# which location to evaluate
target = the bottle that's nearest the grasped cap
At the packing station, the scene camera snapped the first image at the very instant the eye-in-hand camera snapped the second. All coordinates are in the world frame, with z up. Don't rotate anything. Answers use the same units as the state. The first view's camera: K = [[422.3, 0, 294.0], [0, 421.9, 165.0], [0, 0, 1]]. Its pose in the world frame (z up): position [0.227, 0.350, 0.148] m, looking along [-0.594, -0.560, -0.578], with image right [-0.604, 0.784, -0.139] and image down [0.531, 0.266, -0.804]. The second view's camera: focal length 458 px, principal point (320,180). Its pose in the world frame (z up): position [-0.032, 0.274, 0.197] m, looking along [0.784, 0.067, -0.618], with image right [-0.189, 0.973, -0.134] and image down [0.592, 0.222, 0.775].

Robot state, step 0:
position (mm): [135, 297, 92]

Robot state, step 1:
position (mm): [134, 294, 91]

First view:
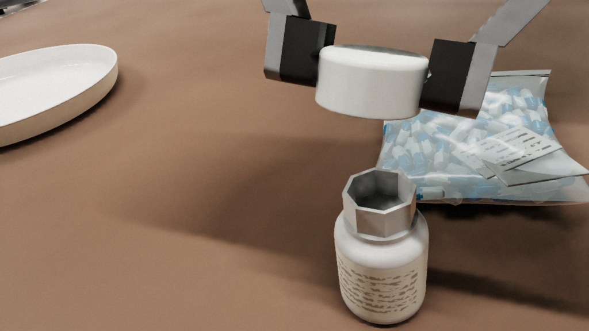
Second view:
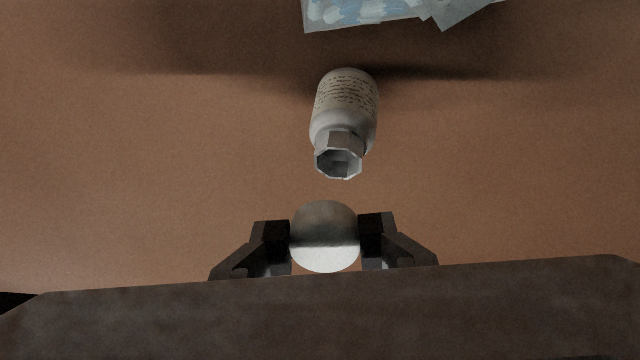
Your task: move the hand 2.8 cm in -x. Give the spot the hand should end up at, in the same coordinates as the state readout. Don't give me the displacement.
[106, 294, 91]

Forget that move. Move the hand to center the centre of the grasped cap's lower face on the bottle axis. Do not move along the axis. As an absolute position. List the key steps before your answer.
Now at [134, 294, 91]
Move by [-3, 1, 0]
x: 134 - 3 = 131
y: 294 + 1 = 295
z: 91 + 0 = 91
So: [131, 295, 91]
